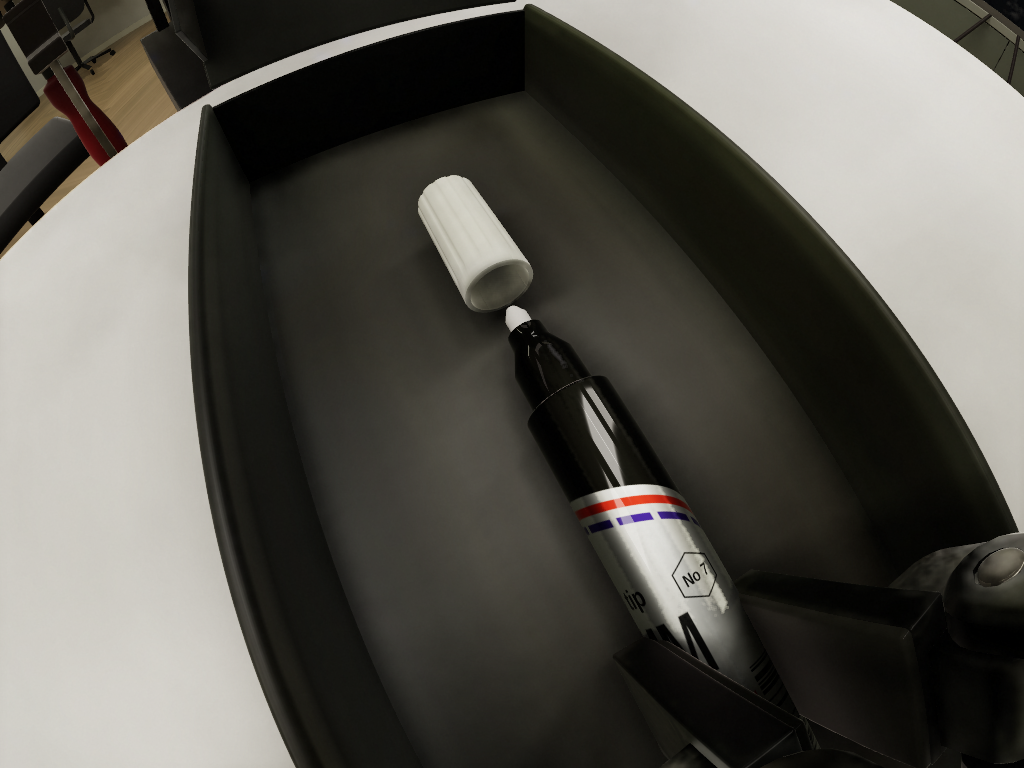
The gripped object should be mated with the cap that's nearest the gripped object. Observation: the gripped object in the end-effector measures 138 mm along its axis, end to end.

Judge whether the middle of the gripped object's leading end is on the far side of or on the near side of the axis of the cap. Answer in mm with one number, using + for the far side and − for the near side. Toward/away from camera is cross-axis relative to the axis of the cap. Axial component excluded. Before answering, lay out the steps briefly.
Leading end at (509, 307), cap at (500, 288)
Gap along the axis ≈ 3.7 mm
Pushed straight in, it lands at (501, 292)
Its miss has a component of 4.6 px to the far side
Scale that way ≈ 3.12 px/mm
Offset = 4.6 / 3.12 = 1.5 mm
=> +1.5
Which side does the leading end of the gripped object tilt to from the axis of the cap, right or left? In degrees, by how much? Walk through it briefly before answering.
Leading end at (509, 307)
50 mm back along its center line: (661, 562)
If it were straight, that would be at (658, 564)
The difference has a component of 3.8 px right
At about 6.84 px/mm, that's 3.8 / 6.84 = 0.6 mm
Its rear end leans asin(0.6 / 50) = 1° that way, so its leading end points left
=> 1° left
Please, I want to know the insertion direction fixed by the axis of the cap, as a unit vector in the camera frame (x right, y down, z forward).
[-0.44, -0.80, 0.41]
